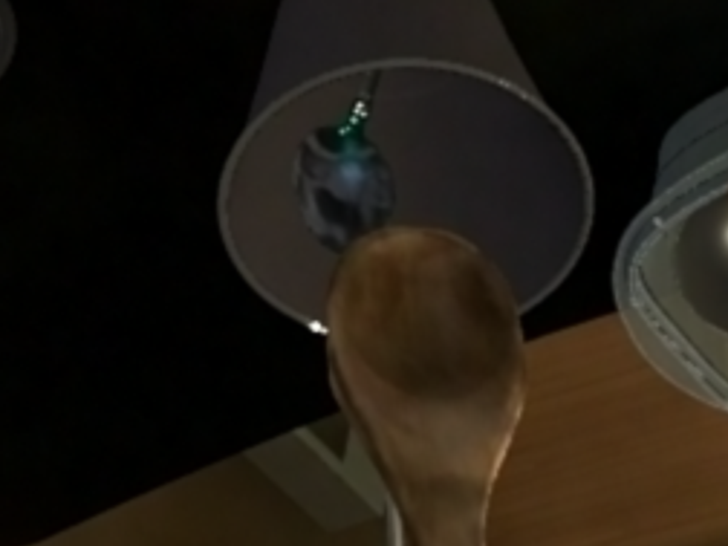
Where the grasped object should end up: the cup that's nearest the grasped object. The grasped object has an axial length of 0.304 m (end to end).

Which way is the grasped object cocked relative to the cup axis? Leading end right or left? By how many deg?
left, 1°
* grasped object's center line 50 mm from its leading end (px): (428,363)
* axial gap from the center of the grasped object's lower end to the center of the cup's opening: 1.2 mm
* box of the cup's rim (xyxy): [225, 69, 586, 342]

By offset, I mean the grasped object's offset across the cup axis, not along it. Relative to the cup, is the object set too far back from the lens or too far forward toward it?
Too far back from the lens, 4.4 mm.
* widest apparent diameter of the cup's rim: 362 px
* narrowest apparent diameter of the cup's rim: 271 px
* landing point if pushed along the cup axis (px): (412,231)

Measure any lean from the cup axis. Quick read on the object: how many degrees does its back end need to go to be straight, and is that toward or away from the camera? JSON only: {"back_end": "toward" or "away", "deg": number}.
{"back_end": "away", "deg": 2}

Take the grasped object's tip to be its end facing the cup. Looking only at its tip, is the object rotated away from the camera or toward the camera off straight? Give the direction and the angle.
Away from the camera, 2°
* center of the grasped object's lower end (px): (413,234)

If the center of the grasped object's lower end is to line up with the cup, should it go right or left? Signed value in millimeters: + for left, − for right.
1.0
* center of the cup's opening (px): (407,219)
